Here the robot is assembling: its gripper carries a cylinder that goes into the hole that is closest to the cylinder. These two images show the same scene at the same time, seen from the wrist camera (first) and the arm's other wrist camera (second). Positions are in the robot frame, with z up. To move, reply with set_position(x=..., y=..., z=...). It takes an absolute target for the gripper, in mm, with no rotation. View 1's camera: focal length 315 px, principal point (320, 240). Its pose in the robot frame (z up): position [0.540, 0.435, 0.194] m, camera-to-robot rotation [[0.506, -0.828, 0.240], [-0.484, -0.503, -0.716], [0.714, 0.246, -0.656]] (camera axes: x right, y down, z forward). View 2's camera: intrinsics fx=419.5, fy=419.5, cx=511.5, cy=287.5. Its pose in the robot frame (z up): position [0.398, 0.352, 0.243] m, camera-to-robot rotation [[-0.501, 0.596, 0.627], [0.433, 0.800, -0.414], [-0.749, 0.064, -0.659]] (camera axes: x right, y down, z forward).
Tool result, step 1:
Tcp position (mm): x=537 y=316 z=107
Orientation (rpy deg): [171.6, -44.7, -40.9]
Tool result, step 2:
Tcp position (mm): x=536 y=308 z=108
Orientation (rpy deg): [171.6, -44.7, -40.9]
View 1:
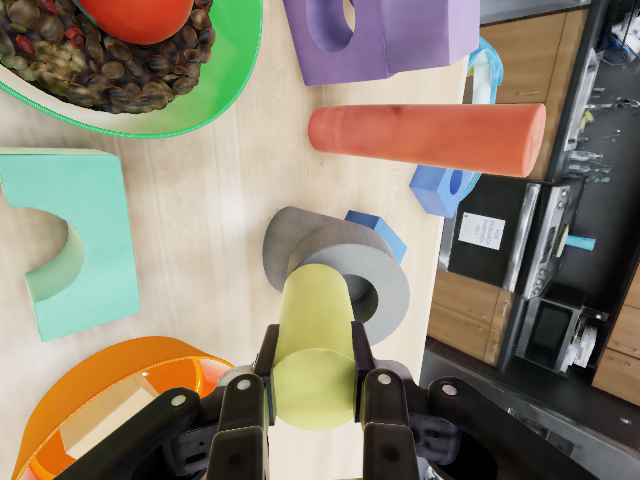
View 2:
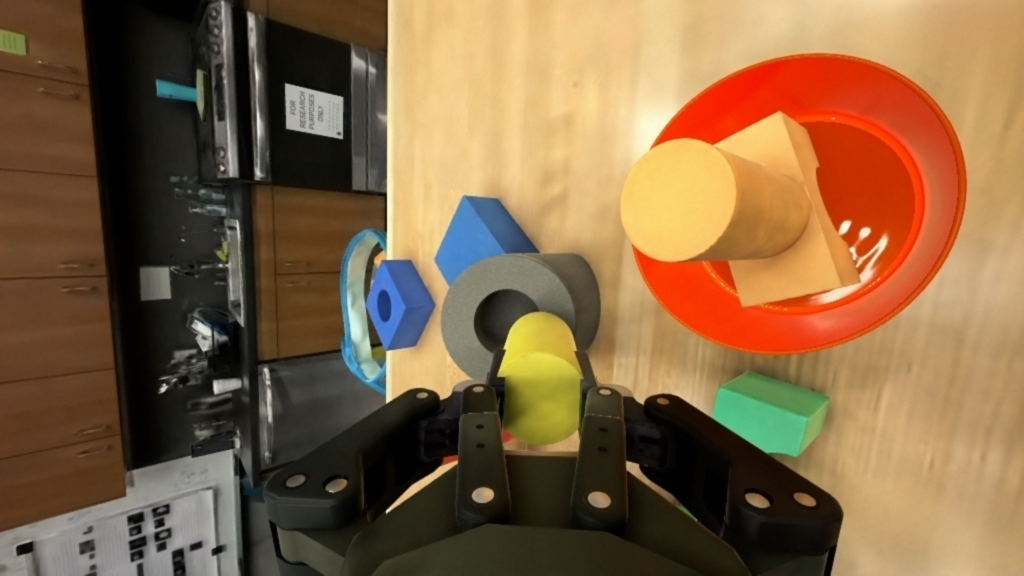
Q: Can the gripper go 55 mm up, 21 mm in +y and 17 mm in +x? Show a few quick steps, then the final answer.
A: Now at x=536 y=308 z=108
Move by x=17 y=21 z=55
x: 536 + 17 = 553
y: 308 + 21 = 329
z: 108 + 55 = 163
Answer: set_position(x=553, y=329, z=163)
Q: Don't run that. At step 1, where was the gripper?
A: x=537 y=316 z=107
